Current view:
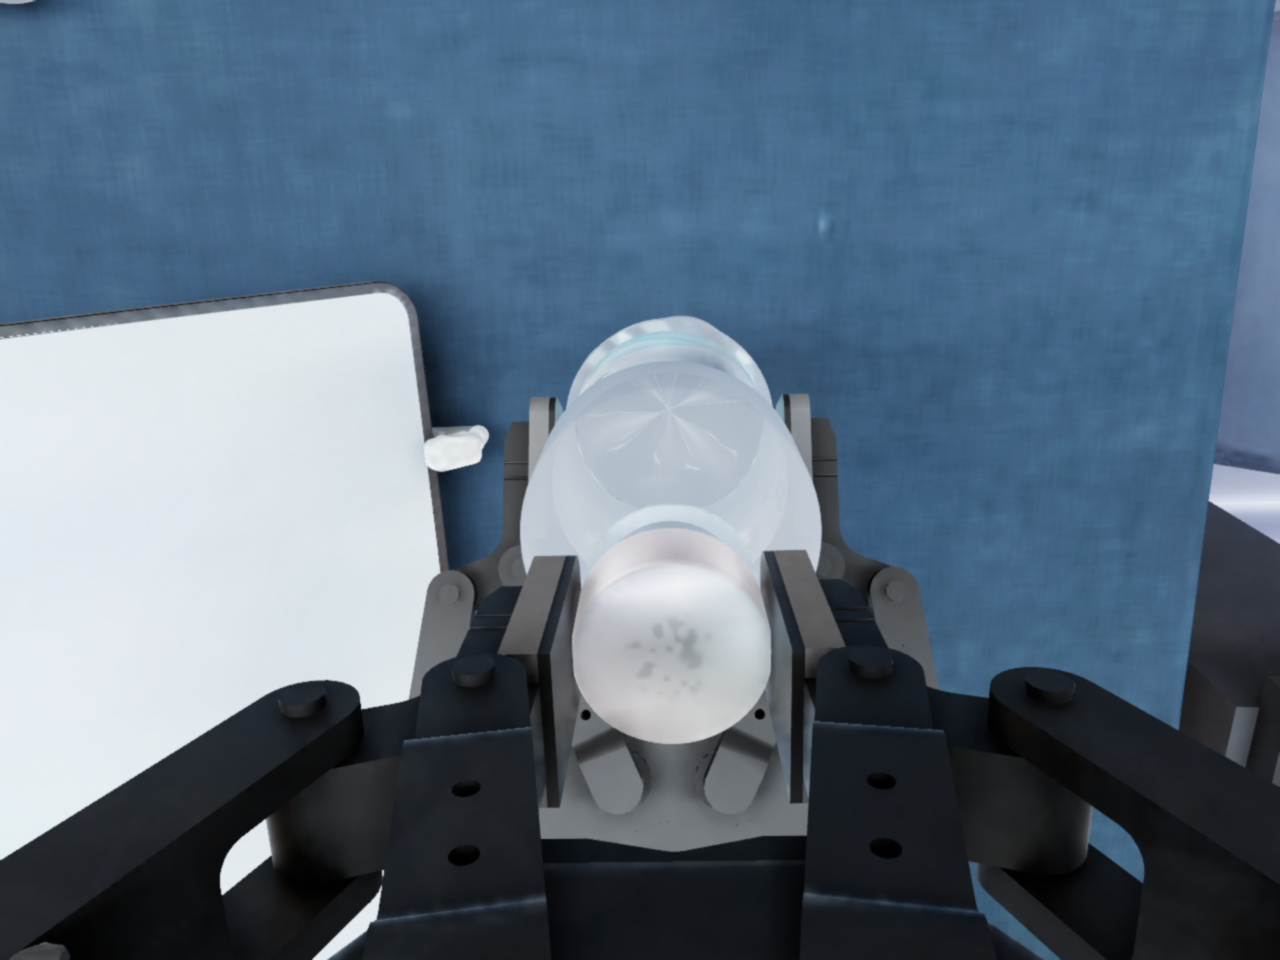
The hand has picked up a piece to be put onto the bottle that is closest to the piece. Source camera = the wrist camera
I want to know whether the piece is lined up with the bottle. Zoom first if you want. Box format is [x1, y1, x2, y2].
[510, 410, 930, 830]
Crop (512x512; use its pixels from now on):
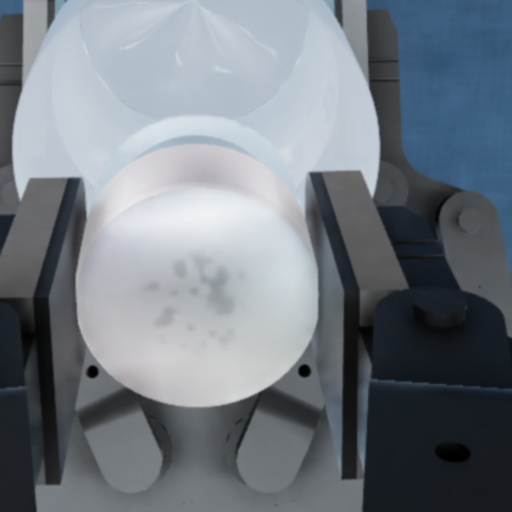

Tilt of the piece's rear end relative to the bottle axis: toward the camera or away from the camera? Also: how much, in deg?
0°

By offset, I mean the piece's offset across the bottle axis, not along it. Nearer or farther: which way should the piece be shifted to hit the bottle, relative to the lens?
Farther

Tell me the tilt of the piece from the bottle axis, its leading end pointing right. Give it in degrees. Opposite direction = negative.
-1

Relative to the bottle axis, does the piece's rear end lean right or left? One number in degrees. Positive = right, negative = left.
1

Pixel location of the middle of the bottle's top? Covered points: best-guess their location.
[195, 216]

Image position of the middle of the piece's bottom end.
[195, 250]

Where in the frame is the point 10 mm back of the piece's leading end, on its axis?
[196, 283]

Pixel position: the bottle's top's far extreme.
[196, 311]

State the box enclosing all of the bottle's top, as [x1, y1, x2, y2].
[89, 115, 302, 311]

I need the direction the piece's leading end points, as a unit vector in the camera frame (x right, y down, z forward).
[0.02, -0.29, 0.96]

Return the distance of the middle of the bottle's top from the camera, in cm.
18.0 cm

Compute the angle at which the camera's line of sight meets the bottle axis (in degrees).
23

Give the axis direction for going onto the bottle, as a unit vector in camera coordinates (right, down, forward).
[0.03, -0.30, 0.96]

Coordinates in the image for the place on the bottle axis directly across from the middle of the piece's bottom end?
[196, 269]

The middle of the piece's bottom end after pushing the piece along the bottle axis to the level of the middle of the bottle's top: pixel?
[195, 198]

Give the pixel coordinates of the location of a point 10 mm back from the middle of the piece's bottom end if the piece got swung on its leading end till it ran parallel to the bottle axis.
[196, 284]
